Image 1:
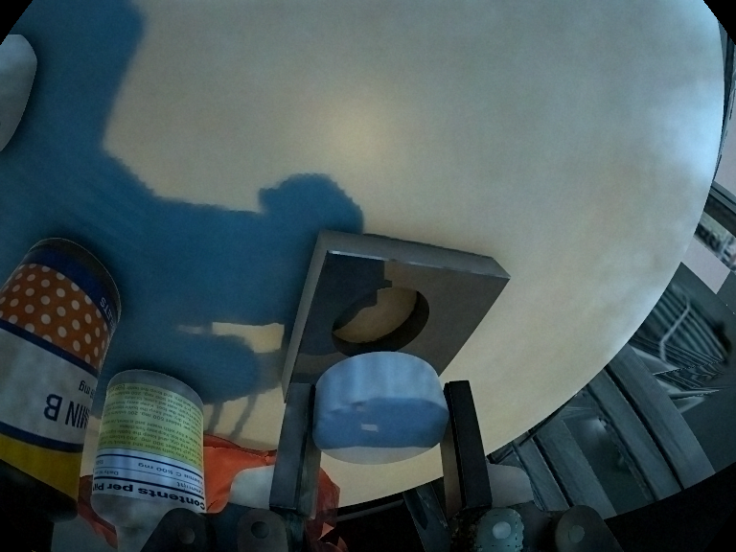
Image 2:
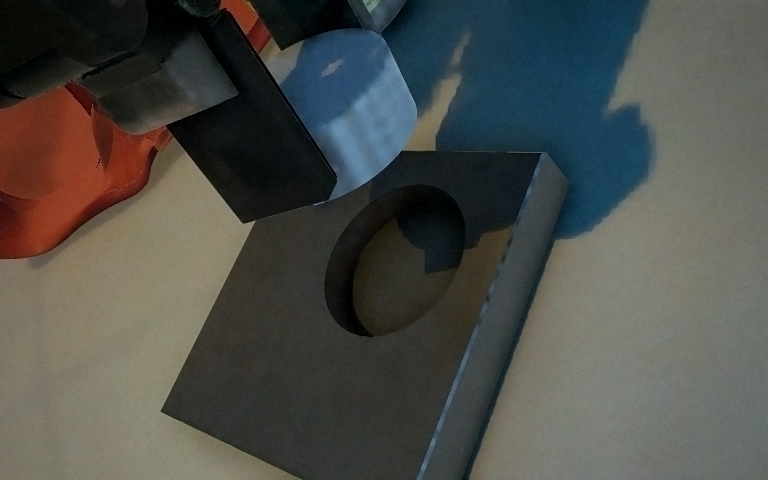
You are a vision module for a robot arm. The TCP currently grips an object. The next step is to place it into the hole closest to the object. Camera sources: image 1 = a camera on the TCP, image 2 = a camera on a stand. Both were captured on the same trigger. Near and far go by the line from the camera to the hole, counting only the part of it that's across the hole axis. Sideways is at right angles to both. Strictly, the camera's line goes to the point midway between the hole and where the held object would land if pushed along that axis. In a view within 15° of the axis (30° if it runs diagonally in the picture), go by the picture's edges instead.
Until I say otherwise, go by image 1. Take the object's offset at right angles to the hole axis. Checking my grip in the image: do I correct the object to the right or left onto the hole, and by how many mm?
Right, 10.4 mm
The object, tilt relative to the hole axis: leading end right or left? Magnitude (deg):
9° right
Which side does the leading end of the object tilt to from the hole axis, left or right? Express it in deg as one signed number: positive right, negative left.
9
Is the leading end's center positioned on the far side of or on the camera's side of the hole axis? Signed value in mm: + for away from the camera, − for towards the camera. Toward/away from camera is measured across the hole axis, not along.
-6.7
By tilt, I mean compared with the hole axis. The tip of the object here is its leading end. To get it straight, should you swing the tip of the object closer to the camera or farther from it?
closer
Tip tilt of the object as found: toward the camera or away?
As found, the tip is tilted 12° away from the camera.
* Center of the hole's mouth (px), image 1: (382, 326)
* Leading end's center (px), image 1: (377, 395)
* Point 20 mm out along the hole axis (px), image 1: (400, 367)
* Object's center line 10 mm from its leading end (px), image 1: (381, 421)
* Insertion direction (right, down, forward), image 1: [-0.28, -0.61, 0.74]
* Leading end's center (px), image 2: (332, 142)
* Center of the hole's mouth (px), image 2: (391, 257)
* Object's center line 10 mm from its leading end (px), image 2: (311, 106)
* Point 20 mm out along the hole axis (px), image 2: (339, 215)
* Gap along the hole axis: 30.5 mm
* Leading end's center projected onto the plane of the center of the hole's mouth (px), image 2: (409, 212)
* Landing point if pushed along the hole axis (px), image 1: (353, 326)
